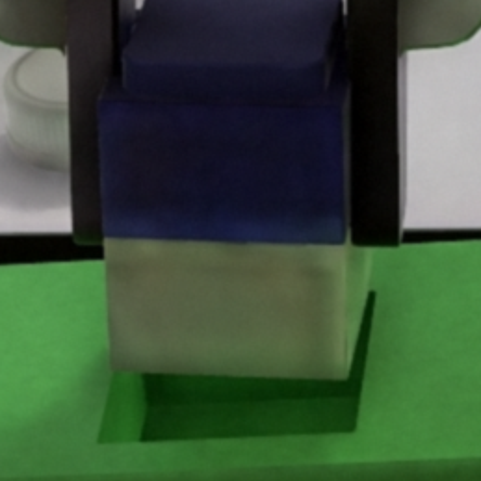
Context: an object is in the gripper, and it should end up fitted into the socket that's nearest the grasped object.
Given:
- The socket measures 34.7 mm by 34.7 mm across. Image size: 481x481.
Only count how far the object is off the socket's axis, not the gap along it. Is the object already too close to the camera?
No
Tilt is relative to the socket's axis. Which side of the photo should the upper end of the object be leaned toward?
The left.
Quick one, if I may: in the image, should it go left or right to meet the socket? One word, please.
left
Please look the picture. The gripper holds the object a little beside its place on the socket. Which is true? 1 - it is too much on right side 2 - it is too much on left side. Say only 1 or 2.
1
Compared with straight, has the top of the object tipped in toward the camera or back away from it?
It has tipped 5 degrees back away from the camera.
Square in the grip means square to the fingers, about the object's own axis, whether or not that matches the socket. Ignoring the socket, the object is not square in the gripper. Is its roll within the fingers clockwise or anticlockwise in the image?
Clockwise
